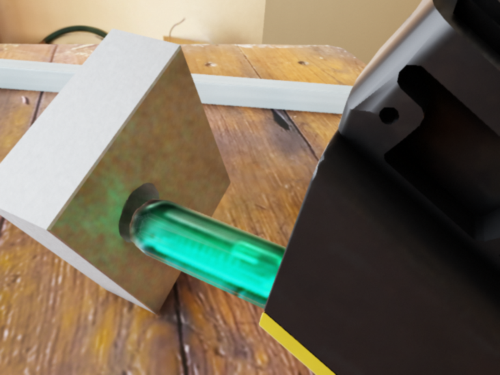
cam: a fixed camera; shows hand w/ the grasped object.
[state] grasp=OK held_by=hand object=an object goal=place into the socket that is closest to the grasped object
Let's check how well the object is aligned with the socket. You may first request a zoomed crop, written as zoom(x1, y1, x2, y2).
zoom(70, 100, 330, 360)
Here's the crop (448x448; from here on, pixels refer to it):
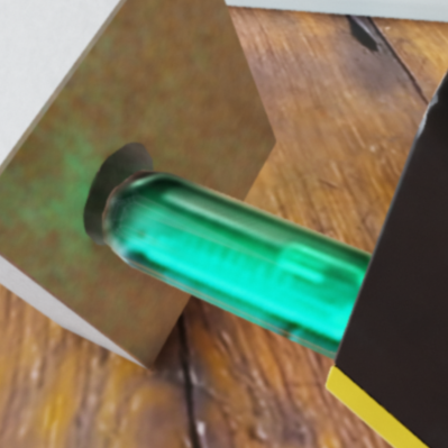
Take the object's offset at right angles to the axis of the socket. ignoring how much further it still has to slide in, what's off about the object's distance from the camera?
it's too close
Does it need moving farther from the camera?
Yes.
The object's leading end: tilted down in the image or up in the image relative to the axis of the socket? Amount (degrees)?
up, 0.9°
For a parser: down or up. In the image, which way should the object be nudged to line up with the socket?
up
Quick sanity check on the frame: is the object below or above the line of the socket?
Below
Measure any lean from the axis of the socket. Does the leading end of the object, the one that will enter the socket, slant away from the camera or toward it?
toward
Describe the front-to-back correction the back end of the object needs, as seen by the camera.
Leaning toward the camera
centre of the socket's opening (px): (120, 194)
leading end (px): (117, 204)
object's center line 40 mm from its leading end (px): (307, 287)
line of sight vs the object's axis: 60.5°
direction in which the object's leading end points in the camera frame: [-0.89, -0.33, 0.31]
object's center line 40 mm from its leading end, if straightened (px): (307, 283)
